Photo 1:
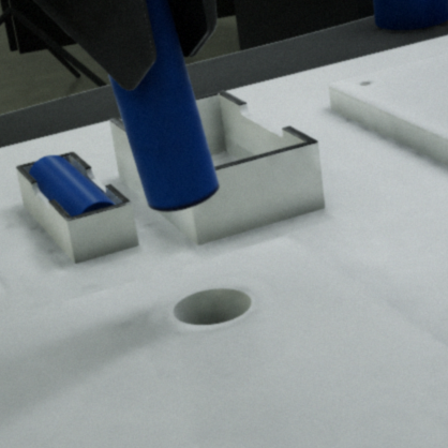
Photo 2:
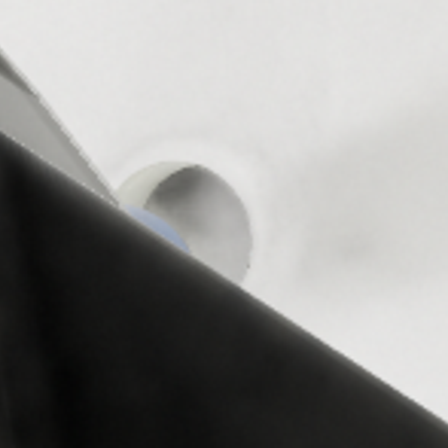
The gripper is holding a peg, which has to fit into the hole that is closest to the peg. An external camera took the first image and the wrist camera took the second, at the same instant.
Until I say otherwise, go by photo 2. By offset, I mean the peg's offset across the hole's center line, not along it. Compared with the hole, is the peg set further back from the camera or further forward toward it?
Further forward
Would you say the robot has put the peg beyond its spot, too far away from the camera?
No
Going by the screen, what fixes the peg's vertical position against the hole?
Bring it higher
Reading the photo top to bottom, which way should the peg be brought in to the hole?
Toward the top
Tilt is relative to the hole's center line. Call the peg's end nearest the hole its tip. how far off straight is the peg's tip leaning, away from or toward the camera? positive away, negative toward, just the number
+7°
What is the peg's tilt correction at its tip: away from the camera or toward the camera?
The tip needs 7° toward the camera.
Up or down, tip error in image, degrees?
Up 2°
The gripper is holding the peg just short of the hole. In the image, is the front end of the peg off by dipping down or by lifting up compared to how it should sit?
up
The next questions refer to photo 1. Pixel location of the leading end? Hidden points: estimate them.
(184, 196)
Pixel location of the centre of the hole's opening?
(212, 305)
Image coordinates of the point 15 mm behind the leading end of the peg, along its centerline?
(165, 132)
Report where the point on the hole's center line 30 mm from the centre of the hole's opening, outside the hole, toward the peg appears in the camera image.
(193, 179)
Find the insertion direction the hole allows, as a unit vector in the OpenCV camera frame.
[0.13, 0.91, 0.38]
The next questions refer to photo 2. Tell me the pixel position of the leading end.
(115, 290)
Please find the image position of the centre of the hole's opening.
(174, 239)
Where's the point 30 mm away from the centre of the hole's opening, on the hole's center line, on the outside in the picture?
(78, 250)
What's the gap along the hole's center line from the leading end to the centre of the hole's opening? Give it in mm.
25.1 mm
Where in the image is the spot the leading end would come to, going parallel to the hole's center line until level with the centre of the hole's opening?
(190, 275)
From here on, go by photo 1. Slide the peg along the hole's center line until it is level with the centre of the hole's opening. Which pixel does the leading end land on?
(200, 300)
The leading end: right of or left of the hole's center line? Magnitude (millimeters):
2.5 mm left
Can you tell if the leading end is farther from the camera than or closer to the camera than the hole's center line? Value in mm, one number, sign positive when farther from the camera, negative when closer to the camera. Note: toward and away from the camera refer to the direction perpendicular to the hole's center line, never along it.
3.5
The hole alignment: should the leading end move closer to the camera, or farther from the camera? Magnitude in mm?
3.5 mm closer
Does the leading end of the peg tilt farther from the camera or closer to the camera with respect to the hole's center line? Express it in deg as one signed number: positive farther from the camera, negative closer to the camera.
0
